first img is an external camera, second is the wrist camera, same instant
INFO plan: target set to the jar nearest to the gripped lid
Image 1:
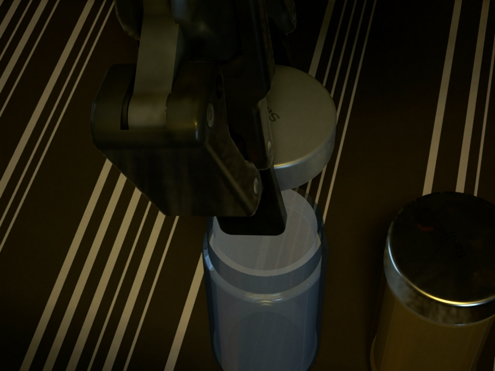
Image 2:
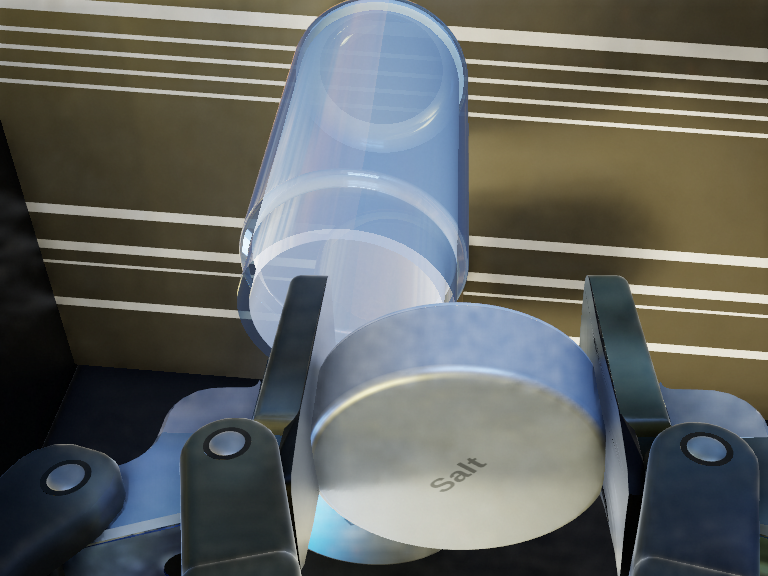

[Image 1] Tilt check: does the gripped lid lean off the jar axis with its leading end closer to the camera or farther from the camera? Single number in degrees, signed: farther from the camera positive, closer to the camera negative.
-1
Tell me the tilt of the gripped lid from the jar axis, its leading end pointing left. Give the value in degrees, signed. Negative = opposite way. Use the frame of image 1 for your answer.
0
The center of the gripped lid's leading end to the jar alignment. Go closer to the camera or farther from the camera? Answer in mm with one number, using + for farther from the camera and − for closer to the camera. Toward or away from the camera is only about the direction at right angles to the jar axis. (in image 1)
-20
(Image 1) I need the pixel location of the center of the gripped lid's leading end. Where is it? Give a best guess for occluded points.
(266, 138)
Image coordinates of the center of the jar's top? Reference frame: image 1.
(264, 244)
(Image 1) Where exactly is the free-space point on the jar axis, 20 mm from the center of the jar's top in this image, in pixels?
(264, 210)
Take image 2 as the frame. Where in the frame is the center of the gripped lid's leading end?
(455, 402)
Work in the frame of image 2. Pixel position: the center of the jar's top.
(352, 271)
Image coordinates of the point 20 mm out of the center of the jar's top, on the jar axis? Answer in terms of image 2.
(340, 349)
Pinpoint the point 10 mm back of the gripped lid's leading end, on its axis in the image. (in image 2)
(456, 455)
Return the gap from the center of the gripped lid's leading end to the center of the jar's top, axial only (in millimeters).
33 mm
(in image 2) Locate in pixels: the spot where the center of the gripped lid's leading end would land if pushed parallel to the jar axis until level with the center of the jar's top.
(457, 263)
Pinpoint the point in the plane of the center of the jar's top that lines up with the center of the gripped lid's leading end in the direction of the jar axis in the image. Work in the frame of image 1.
(266, 197)
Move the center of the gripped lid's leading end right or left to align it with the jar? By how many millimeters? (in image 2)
Left, 19 mm
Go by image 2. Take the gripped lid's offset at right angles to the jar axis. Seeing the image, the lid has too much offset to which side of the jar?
The right
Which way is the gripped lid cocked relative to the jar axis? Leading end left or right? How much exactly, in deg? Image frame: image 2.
Left, 1°
